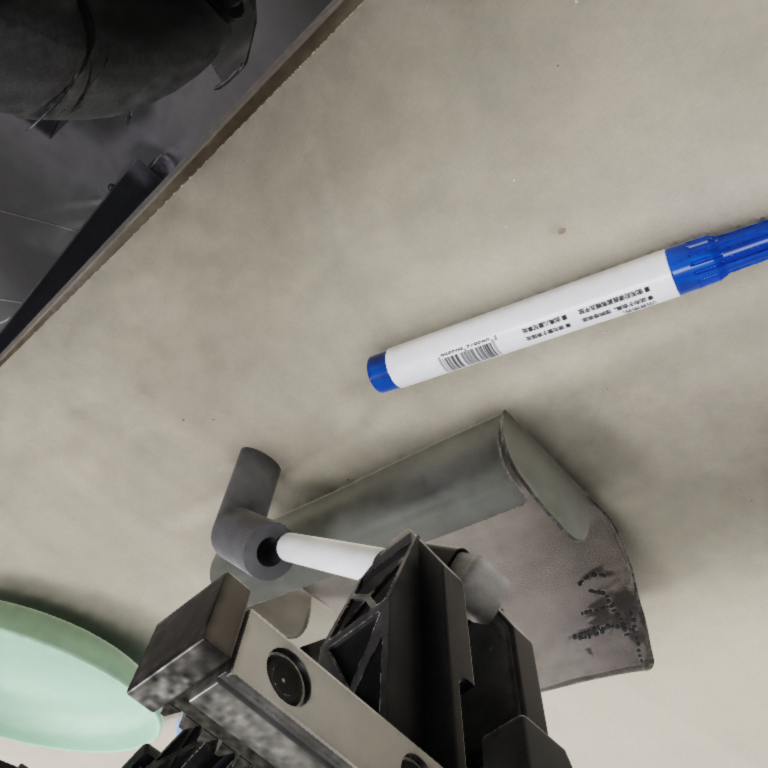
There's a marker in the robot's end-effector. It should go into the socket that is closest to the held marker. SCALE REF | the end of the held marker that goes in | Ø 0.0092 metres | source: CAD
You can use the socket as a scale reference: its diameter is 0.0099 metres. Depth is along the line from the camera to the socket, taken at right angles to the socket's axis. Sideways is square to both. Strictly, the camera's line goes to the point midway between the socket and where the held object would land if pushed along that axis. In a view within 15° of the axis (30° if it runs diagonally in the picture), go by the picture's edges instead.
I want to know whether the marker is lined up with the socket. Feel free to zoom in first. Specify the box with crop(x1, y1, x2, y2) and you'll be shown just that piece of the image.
crop(240, 510, 340, 610)
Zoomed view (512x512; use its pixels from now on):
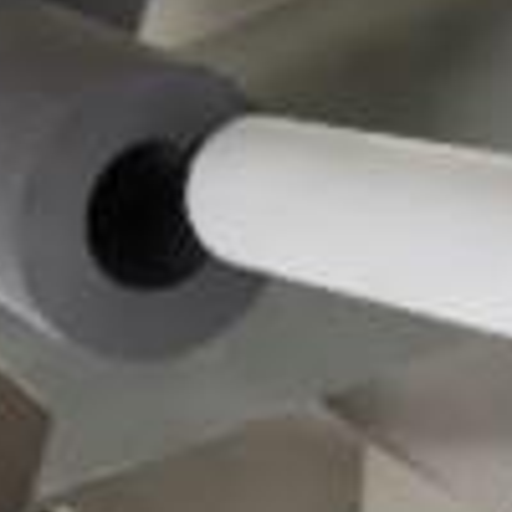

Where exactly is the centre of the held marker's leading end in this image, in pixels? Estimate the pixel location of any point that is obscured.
x=224, y=183

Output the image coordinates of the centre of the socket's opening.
x=157, y=214

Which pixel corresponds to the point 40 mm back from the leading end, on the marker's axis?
x=485, y=239

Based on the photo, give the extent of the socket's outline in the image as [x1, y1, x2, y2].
[85, 138, 227, 291]

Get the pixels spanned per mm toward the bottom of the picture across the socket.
16.1

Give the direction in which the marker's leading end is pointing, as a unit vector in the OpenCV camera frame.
[-0.48, 0.12, 0.87]

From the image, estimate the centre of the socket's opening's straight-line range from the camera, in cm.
25.1 cm

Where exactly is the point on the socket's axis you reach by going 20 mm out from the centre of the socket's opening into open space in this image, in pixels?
x=287, y=282

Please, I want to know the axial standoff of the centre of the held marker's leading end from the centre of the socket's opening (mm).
2.7 mm

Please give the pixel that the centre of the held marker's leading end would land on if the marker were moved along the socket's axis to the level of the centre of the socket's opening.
x=207, y=175

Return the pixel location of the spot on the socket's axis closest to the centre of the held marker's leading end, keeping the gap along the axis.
x=173, y=223

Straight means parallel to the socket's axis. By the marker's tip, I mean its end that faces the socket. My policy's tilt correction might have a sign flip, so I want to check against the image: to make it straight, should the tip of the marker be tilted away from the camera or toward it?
The tip should be tilted toward the camera.

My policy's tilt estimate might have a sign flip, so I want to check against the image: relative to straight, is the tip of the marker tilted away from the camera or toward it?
The tip is tilted away from the camera.

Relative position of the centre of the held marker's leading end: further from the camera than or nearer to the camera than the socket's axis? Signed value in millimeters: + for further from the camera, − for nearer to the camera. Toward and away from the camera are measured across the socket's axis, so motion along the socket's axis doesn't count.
1.9

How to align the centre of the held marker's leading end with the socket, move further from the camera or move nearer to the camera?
Nearer
